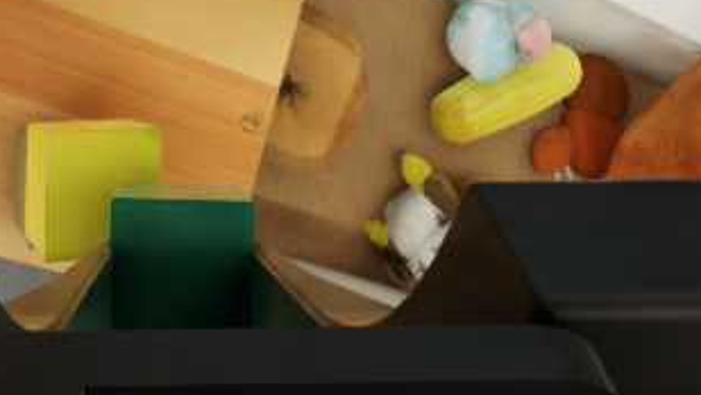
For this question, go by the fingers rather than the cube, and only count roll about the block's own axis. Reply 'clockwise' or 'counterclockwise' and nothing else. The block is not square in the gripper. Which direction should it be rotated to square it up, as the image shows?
counterclockwise
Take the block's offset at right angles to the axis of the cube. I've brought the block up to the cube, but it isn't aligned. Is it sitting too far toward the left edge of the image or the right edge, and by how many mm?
The right edge, 16 mm
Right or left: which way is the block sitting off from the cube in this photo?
right
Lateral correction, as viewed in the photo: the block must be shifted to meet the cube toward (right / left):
Left
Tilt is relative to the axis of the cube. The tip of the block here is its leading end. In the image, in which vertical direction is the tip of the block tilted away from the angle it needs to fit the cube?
Down
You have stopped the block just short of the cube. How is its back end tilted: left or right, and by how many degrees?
Left, 20°
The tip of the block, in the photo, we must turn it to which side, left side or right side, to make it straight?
left
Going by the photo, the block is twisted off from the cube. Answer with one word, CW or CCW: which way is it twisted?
CW
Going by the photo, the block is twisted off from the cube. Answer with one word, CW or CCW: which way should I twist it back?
CCW
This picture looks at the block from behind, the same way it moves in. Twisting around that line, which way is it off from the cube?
Clockwise.
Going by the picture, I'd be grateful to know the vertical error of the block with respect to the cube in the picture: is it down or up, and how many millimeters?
Down, 12 mm
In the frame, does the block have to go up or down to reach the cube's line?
It has to go up in the frame.
